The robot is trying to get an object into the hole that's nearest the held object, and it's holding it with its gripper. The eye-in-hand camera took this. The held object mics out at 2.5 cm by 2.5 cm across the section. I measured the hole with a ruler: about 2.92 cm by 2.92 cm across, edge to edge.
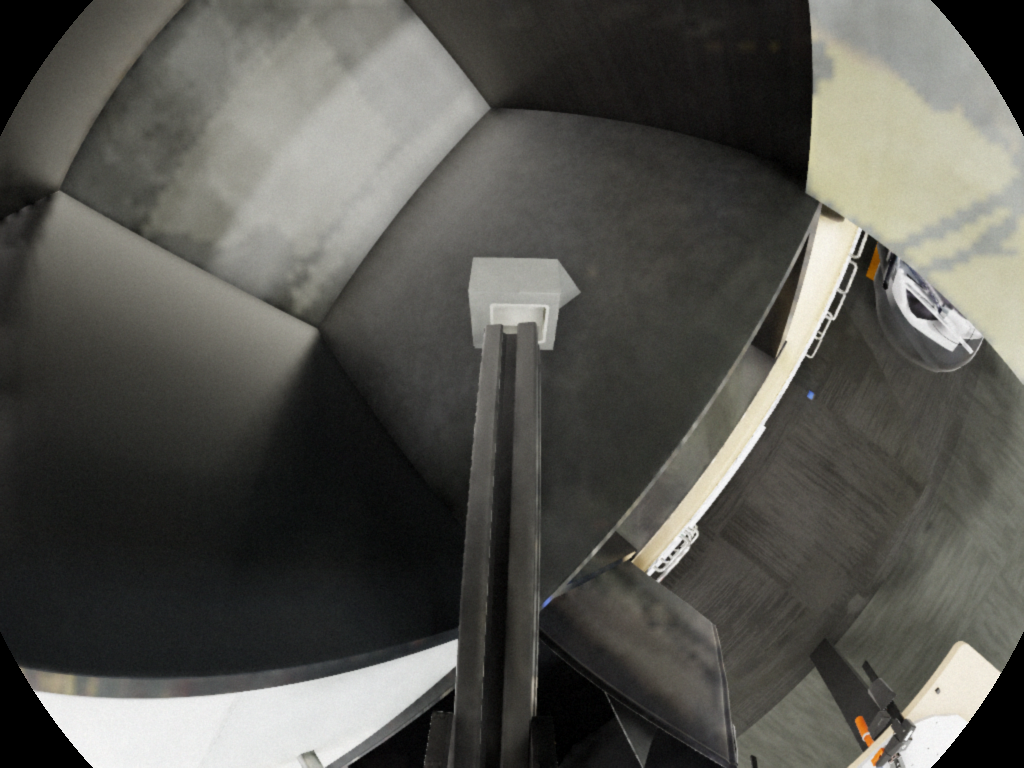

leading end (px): [513, 340]
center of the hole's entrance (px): [518, 324]
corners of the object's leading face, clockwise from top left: [484, 325], [536, 321], [540, 354], [492, 357]
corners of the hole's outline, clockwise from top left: [492, 305], [546, 307], [542, 341], [494, 340]
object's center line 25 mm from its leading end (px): [511, 381]
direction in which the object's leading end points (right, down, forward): [0.03, -0.82, 0.57]
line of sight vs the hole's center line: 47.1°
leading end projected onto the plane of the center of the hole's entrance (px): [514, 302]
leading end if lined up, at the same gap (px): [518, 362]
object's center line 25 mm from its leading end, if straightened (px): [512, 382]

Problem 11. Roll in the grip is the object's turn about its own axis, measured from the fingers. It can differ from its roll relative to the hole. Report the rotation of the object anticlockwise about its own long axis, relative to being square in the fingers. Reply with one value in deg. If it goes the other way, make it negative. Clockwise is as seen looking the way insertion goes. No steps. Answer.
9.2

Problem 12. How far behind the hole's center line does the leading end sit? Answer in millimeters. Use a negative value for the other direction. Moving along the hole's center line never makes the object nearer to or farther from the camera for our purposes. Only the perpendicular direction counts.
-17.6

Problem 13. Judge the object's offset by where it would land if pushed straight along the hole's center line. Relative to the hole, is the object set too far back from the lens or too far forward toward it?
Too far forward toward the lens, 17.6 mm.

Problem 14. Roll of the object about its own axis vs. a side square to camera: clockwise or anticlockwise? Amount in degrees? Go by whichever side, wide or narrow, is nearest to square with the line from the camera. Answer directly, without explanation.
anticlockwise, 9.0°

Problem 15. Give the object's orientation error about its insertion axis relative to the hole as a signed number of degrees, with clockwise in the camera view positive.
-8.2°

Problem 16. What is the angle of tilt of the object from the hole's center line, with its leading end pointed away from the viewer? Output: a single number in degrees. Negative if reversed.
0.3

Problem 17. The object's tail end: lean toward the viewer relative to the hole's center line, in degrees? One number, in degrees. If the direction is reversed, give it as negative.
0.3
